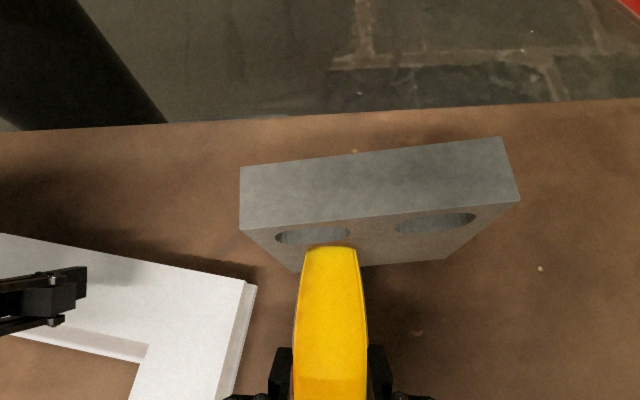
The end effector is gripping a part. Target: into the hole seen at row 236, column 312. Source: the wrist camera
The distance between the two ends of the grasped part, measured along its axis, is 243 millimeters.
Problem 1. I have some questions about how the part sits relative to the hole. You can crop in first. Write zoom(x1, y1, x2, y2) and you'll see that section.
zoom(200, 150, 450, 400)
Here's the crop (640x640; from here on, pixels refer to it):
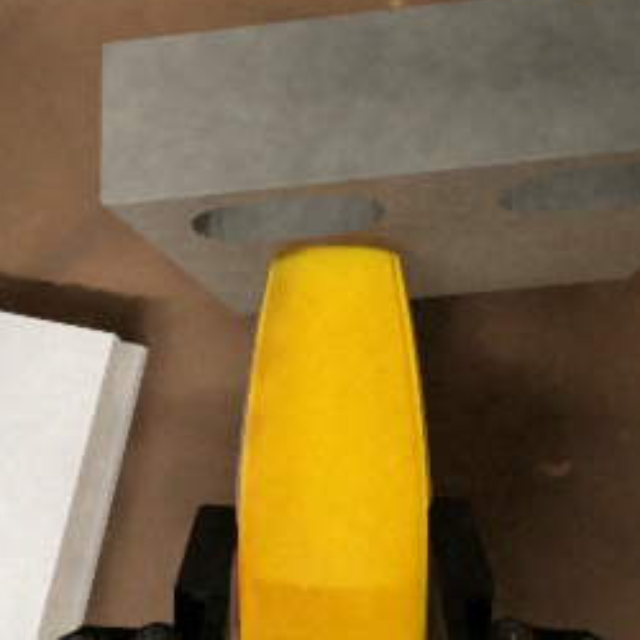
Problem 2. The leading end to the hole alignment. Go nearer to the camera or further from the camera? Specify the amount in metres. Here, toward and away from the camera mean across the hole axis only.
Nearer, 0.0197 m
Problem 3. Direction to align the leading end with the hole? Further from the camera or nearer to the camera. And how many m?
Nearer, 0.0197 m
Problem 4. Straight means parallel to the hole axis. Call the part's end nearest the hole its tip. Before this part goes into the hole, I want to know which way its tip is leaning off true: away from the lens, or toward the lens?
Away from the lens
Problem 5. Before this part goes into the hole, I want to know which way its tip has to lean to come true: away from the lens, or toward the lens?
Toward the lens
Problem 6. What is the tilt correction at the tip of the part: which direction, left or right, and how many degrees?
Left, 5.3°
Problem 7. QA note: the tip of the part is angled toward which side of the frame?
Right
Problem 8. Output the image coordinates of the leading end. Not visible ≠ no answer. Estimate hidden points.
[335, 249]
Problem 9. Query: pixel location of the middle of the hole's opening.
[288, 221]
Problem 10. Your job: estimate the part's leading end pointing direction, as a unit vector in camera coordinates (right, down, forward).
[0.02, -0.89, 0.46]
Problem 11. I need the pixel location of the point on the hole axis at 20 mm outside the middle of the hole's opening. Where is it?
[297, 341]
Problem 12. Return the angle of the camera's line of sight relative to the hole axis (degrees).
75.1 deg
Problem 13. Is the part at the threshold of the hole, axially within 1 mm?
Yes
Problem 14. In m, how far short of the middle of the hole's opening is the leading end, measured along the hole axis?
0.0010 m
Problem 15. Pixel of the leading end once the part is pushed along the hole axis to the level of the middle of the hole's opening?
[334, 244]
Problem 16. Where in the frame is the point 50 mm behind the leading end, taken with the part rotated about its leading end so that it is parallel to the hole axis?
[361, 539]
